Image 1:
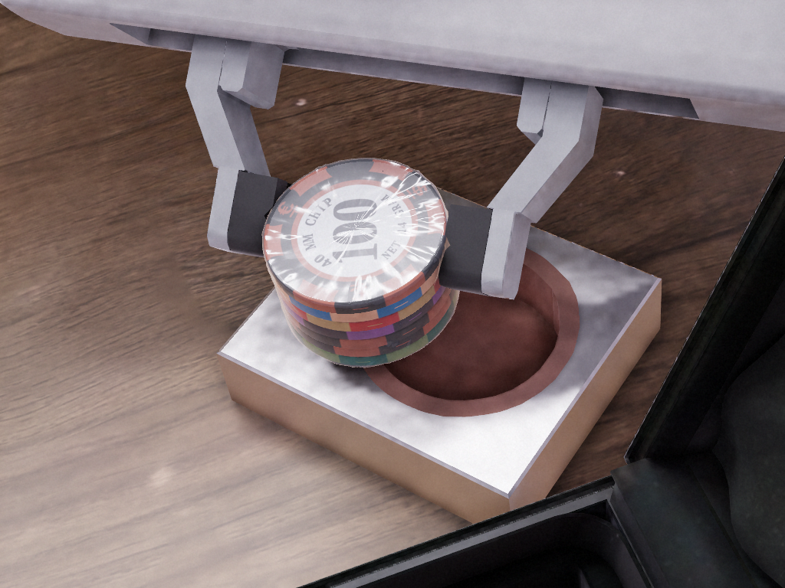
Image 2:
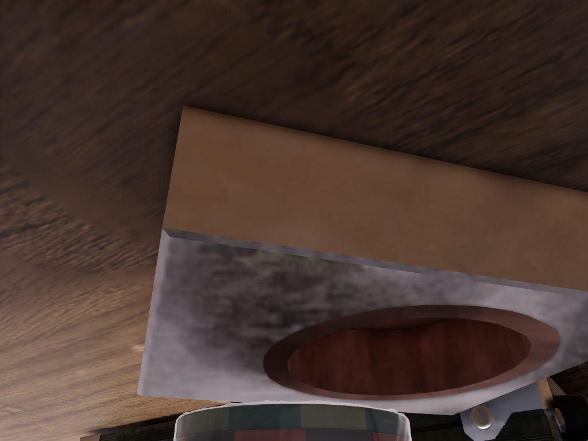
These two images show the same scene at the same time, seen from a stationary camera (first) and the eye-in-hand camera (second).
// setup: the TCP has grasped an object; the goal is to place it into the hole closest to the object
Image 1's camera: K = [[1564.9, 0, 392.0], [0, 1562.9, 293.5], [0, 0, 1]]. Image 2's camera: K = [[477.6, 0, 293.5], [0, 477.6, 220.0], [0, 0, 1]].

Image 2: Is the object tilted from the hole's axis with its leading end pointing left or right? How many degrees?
Right, 1 degree

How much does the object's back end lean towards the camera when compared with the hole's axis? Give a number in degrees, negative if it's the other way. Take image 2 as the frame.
-4

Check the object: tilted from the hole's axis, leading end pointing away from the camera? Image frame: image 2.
No

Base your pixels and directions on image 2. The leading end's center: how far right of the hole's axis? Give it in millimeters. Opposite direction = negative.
-21
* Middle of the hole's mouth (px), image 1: [466, 322]
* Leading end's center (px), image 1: [371, 294]
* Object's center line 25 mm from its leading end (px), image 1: [354, 227]
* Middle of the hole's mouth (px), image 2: [404, 364]
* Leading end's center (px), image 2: [292, 418]
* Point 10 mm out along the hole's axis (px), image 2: [413, 421]
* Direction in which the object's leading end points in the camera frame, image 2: [0.00, -0.86, 0.51]
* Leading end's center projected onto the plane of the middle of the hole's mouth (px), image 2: [292, 370]
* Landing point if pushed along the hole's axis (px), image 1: [376, 317]

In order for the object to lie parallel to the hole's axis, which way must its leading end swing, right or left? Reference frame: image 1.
Left

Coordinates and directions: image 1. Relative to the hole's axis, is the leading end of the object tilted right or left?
Right
